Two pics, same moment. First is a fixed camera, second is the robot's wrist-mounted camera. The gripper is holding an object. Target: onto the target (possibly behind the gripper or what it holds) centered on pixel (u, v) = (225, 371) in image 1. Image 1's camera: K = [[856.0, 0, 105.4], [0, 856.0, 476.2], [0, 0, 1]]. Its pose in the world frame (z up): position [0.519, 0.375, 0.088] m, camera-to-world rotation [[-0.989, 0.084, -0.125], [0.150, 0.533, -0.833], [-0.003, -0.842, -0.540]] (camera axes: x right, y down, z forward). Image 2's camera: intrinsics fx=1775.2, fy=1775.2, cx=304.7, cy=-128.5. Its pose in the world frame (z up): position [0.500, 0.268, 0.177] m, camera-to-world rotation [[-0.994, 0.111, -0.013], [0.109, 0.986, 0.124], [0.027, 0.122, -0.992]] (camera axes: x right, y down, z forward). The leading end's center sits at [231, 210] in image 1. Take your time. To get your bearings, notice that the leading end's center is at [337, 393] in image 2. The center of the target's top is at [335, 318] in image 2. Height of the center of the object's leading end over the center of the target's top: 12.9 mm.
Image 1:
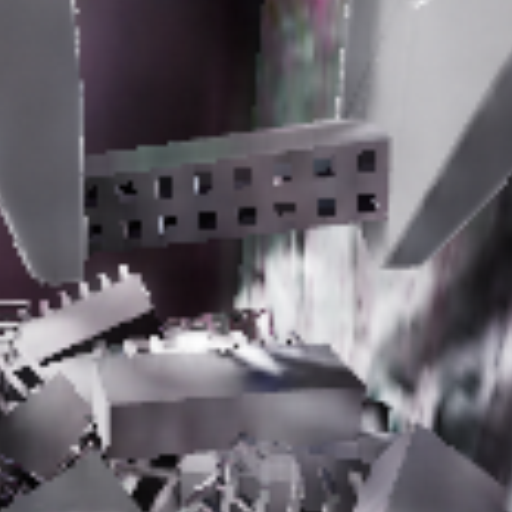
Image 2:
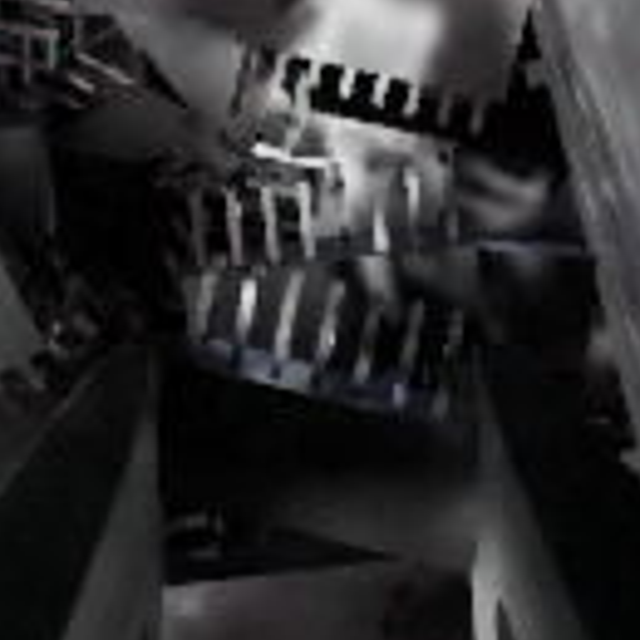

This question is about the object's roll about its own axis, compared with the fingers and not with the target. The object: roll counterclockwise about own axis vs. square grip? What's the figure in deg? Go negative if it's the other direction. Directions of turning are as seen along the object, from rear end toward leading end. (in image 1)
-12
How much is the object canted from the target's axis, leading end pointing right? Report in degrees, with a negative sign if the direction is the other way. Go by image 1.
9
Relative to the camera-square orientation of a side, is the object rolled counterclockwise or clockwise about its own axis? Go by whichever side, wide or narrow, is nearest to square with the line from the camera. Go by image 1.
Clockwise
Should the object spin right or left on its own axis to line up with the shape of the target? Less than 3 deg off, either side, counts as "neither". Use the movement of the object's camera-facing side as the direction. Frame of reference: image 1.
Right
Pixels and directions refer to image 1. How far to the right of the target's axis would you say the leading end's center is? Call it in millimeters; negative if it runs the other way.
-0.5
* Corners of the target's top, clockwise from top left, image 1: [91, 357], [327, 341], [368, 386], [107, 405]
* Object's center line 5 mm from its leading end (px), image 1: [225, 139]
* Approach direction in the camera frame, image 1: [0.00, 0.84, 0.54]
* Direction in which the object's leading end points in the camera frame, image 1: [0.16, 0.85, 0.50]
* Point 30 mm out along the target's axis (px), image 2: [360, 528]
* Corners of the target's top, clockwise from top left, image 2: [181, 276], [476, 242], [488, 360], [195, 394]
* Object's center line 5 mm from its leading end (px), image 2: [328, 423]
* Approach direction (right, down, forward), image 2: [-0.03, -0.12, 0.99]
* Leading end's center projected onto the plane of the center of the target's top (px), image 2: [329, 317]
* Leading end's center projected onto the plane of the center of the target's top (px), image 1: [219, 370]
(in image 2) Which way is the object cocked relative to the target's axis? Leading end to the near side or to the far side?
Far side
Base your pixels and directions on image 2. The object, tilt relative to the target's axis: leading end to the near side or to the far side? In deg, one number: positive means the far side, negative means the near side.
4
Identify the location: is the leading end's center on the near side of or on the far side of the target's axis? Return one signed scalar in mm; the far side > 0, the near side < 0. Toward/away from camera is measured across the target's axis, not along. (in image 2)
-0.2
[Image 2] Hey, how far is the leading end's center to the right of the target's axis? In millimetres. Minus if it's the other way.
-0.5
